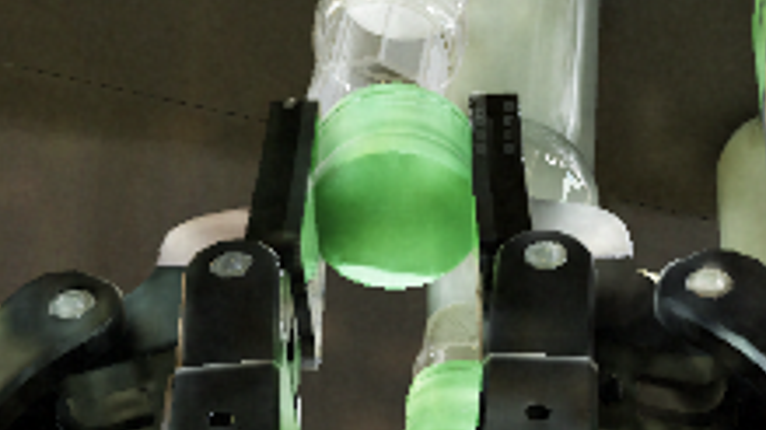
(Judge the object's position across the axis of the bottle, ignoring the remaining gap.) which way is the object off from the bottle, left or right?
right

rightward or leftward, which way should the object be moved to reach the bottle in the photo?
leftward

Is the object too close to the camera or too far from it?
Too far

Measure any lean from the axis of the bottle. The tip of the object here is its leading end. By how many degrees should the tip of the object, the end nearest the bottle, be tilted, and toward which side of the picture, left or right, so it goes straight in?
6° to the right

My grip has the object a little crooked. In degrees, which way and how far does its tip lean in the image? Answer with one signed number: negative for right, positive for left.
6°

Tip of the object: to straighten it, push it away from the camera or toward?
Toward

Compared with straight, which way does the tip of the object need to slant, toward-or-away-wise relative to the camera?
Toward the camera
